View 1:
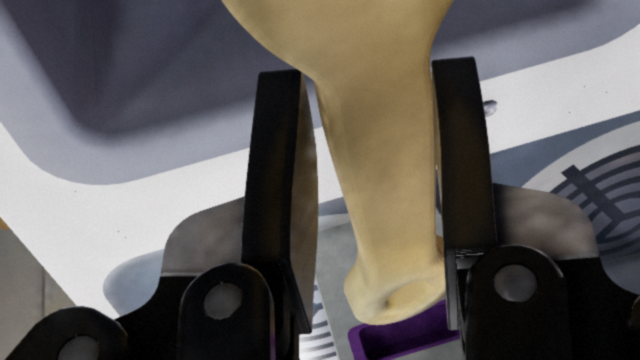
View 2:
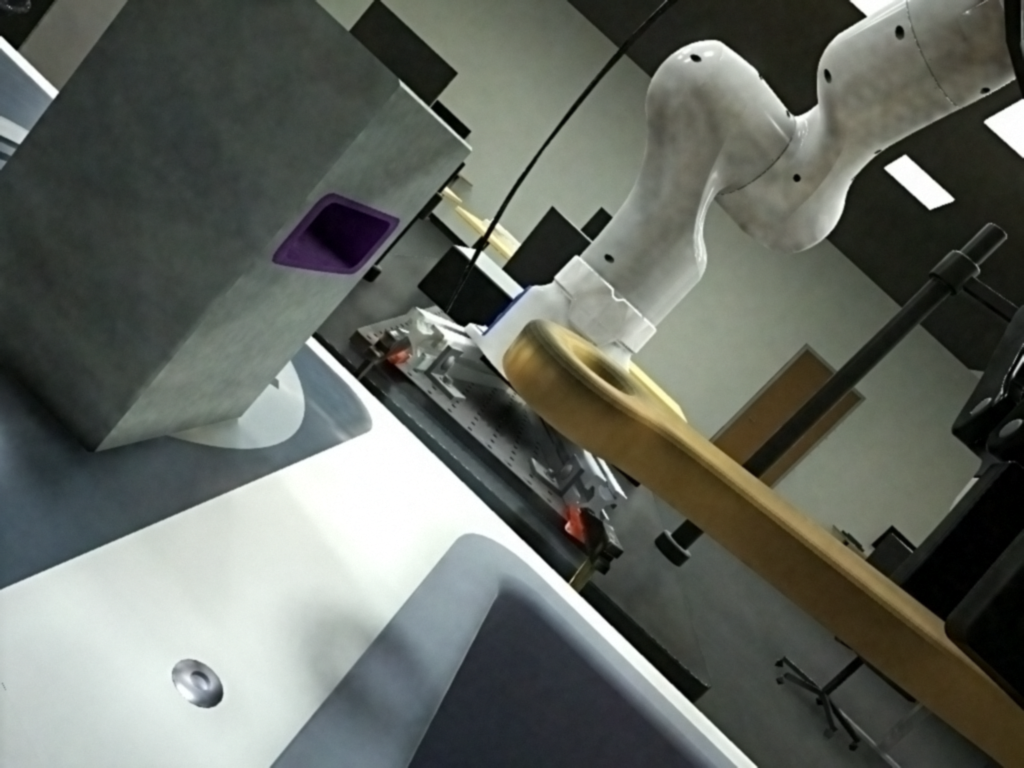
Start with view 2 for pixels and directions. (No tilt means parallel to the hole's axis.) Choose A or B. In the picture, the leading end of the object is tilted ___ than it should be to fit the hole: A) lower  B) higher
A
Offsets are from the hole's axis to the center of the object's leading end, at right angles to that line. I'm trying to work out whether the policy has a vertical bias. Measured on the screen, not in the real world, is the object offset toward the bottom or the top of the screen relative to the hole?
Top
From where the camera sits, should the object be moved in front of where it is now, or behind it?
in front
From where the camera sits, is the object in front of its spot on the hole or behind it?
behind
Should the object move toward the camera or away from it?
toward
